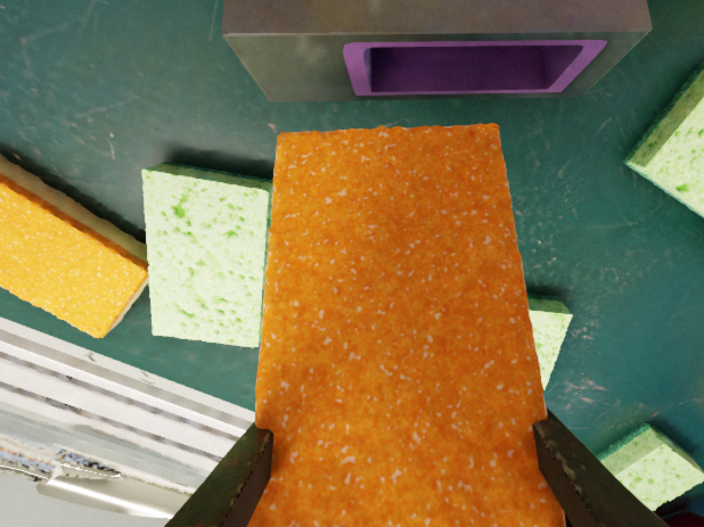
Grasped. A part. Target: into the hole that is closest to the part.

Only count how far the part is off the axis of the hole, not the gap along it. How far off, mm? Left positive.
29 mm
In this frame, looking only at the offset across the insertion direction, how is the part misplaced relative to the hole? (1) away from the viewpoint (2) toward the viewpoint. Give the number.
2
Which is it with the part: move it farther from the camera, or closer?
Move it farther from the camera, 9 mm.
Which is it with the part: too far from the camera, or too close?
Too close to the camera, 9 mm.
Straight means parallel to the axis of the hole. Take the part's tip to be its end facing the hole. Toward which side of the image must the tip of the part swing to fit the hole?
Right
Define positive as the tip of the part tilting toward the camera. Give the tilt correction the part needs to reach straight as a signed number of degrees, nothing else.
8
